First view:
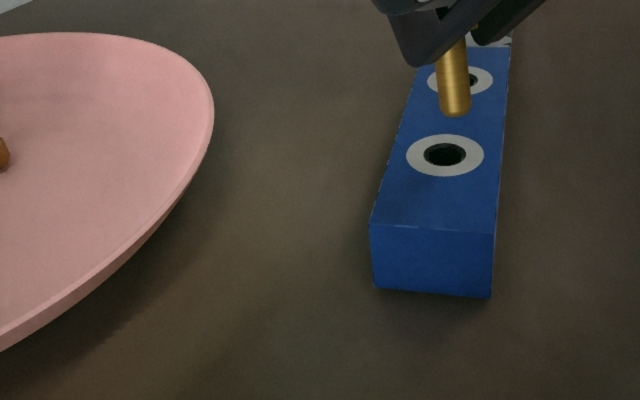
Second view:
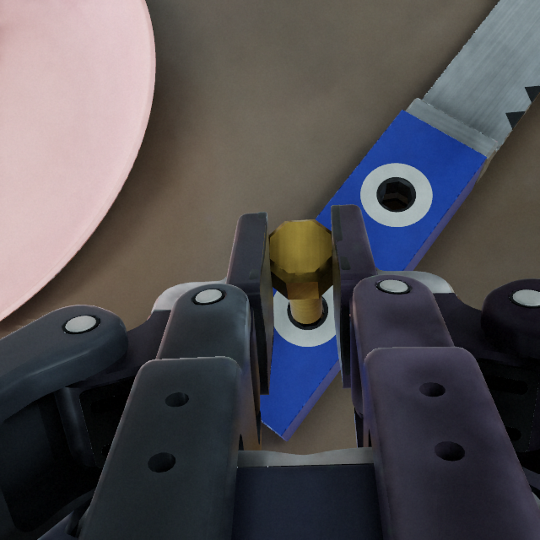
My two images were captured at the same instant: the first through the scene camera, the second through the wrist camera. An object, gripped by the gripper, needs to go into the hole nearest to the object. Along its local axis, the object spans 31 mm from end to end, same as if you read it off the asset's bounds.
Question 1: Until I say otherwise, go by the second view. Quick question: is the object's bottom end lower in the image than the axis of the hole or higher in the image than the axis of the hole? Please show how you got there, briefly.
Leading end at x=307, y=313, hole at x=307, y=309
Gap along the axis ≈ 15.2 mm
Pushed straight in, it lands at x=309, y=327
Its miss has a component of 17.7 px toward the bottom of the picture
Scale that way ≈ 3.46 px/mm
Offset = 17.7 / 3.46 = 5.1 mm
Answer: Lower

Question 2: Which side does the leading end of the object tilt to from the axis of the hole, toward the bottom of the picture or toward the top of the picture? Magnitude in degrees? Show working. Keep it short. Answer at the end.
Leading end at x=307, y=313
30 mm back along its center line: x=300, y=248
If it were straight, that would be at x=300, y=275
The difference has a component of 28.4 px toward the top of the picture
At about 4.45 px/mm, that's 28.4 / 4.45 = 6.4 mm
Its top leans asin(6.4 / 30) = 12° that way, so its leading end points toward the bottom of the picture
Answer: 12° down

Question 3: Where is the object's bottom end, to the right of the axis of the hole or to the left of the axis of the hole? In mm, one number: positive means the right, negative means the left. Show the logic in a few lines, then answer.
Leading end at x=307, y=313, hole at x=307, y=309
Gap along the axis ≈ 15.2 mm
Pushed straight in, it lands at x=309, y=327
Its miss has a component of 1.6 px to the right
Scale that way ≈ 3.57 px/mm
Offset = 1.6 / 3.57 = 0.4 mm
Answer: 0.4
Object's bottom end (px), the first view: x=456, y=113
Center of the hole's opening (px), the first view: x=444, y=154
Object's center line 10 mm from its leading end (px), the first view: x=452, y=75
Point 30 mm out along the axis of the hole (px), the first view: x=444, y=53
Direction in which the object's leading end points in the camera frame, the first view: [0.19, 0.89, 0.42]
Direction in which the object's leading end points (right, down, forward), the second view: [0.10, 0.52, 0.85]
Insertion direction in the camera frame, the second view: [0.10, 0.33, 0.94]
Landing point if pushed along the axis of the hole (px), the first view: x=455, y=162

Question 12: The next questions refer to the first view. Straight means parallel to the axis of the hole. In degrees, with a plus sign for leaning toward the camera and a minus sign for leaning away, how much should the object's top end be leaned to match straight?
+11°

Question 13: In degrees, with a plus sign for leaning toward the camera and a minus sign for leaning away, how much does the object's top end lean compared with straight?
-11°
